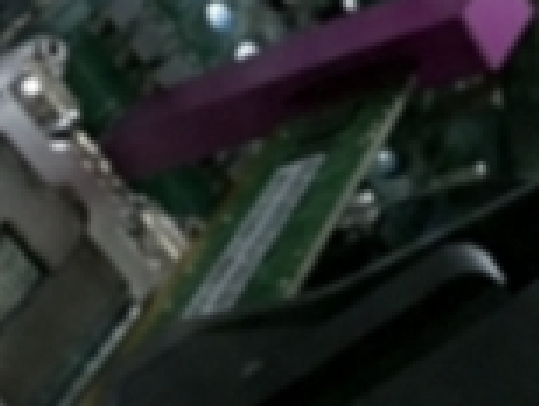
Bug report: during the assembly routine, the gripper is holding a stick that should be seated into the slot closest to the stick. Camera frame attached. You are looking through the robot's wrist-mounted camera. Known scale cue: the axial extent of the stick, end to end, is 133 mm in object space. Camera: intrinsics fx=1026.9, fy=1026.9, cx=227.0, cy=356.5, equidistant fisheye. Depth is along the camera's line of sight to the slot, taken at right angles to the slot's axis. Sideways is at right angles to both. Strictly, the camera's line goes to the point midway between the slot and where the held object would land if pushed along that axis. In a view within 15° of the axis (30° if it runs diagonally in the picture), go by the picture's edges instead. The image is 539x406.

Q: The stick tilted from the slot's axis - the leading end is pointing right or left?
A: Left
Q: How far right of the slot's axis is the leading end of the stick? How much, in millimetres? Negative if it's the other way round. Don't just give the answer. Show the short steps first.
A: Leading end at (343, 103), slot at (348, 83)
Gap along the axis ≈ 4.8 mm
Pushed straight in, it lands at (355, 89)
Its miss has a component of 8.8 px right
Scale that way ≈ 5.63 px/mm
Offset = 8.8 / 5.63 = 1.6 mm
So: 1.6
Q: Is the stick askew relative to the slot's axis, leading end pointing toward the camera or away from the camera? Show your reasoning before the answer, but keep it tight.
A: Leading end at (343, 103)
50 mm back along its center line: (220, 294)
If it were straight, that would be at (190, 298)
The difference has a component of 18.5 px toward the camera
At about 3.52 px/mm, that's 18.5 / 3.52 = 5.3 mm
Its rear end leans asin(5.3 / 50) = 6° that way, so its leading end points away from the camera
So: Away
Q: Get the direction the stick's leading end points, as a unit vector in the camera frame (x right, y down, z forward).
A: [0.43, -0.71, 0.56]
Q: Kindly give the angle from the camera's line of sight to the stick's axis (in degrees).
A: 40 deg
